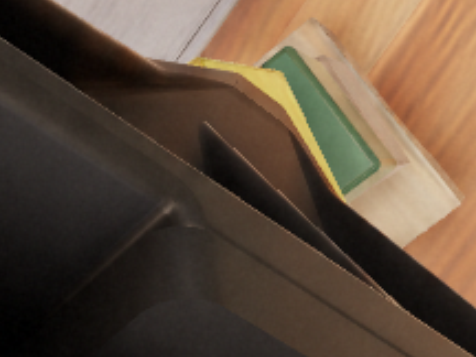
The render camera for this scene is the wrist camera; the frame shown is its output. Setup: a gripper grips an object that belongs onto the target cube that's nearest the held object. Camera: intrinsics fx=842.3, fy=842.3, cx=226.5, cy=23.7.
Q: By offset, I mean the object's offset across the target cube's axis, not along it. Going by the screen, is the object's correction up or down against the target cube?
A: The correction is up on the screen.
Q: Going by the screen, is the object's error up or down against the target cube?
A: The error is down on the screen.
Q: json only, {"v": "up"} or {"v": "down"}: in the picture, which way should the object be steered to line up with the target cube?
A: {"v": "up"}
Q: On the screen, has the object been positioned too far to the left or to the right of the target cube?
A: It has been positioned too far to the left.
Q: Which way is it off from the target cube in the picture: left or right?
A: Left
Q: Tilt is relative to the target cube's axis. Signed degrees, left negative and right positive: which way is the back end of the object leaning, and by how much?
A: -11°
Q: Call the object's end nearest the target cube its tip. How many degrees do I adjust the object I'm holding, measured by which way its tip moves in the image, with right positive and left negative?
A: -11°
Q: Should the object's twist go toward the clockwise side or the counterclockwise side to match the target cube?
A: counterclockwise
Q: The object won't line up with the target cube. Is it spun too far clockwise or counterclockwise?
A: It's spun 9° too far clockwise.
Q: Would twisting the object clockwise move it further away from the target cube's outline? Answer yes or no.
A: Yes
